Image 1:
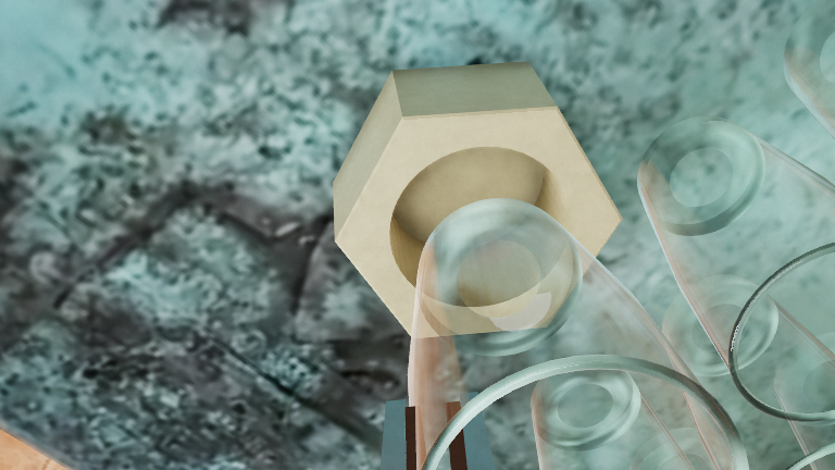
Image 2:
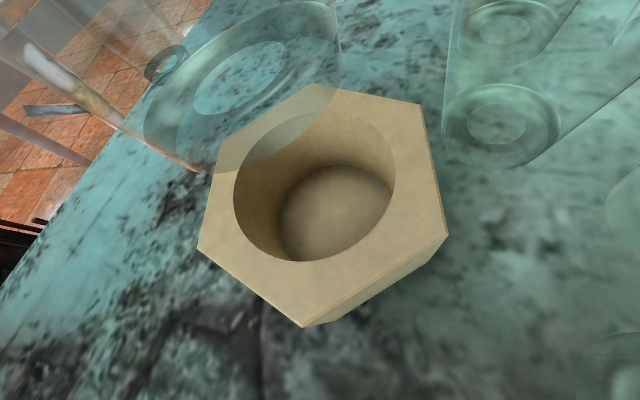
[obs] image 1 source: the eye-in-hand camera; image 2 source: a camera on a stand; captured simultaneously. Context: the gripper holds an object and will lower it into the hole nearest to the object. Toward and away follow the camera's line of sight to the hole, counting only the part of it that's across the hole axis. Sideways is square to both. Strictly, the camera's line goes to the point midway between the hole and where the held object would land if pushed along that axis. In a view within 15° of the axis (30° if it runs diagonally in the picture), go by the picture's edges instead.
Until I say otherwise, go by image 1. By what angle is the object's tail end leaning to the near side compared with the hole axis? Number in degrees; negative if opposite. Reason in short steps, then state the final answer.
If it were straight, the object would be seen about 33° from end-on
It's seen about 25° from end-on
Its tail end leans 33 - 25 = 8° to the near side, so its leading end points to the far side
Answer: 8

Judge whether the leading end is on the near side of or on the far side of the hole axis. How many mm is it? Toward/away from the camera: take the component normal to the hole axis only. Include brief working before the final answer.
Image 1: leading end at (495, 271), hole at (480, 230)
Image 2: leading end at (252, 97), hole at (307, 176)
Let g be the gap along the axis, d the offset away from image 1's camera, and s the offset to the right in image 1
s ≈ 0.5 mm
In image 1 it looks 12.6 mm out along the axis: 0.51 g + 0.86 d = 12.6
In image 2 it looks 22.9 mm out along the axis: 0.58 g - 0.79 d + 0.22 s = 22.9
Solving: g = 32.8 mm, d = -4.8 mm
Answer: 4.8 mm to the near side
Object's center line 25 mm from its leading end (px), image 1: (510, 309)
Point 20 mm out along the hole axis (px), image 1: (491, 262)
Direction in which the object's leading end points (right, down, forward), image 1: [-0.07, -0.36, 0.93]
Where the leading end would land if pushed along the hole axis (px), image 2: (299, 168)
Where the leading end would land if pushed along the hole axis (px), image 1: (478, 217)
